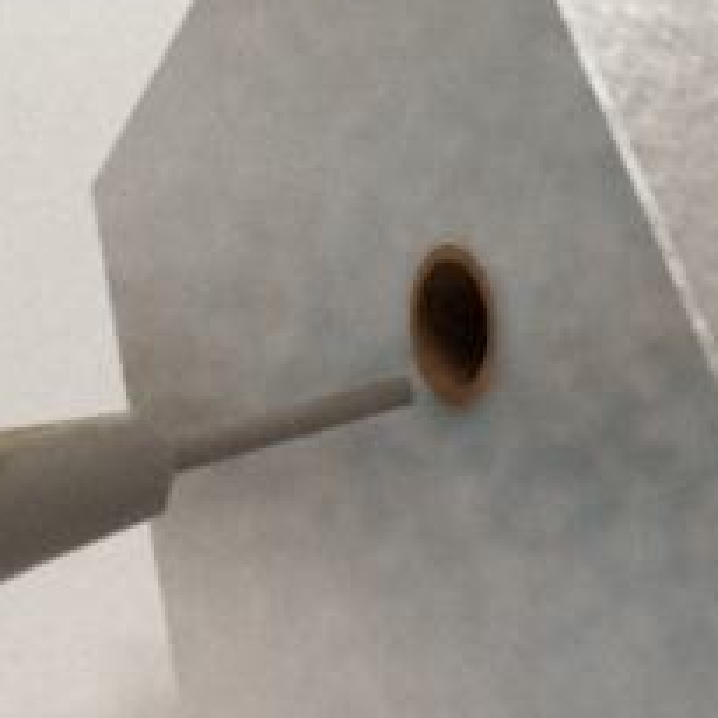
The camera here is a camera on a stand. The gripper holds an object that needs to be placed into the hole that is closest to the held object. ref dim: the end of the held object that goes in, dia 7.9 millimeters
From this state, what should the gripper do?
Swing the object's back end 9.5 deg toward the top of the picture and 5.5 deg to the near side, pivoting on its leading end. Shift the object 4.0 mm toward the top of the picture and 2.6 mm to the near side. Then guide it straight in.
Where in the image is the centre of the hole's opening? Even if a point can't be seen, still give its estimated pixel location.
(450, 324)
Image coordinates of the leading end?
(406, 390)
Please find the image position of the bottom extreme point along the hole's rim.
(456, 391)
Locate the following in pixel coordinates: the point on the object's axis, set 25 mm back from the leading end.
(32, 493)
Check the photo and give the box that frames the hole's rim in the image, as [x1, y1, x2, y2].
[416, 259, 487, 390]
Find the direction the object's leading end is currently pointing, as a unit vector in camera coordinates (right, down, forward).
[0.88, -0.13, 0.45]
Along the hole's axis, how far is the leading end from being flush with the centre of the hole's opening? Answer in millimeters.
2.2 mm
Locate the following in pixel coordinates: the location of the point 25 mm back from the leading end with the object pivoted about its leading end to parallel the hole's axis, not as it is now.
(35, 421)
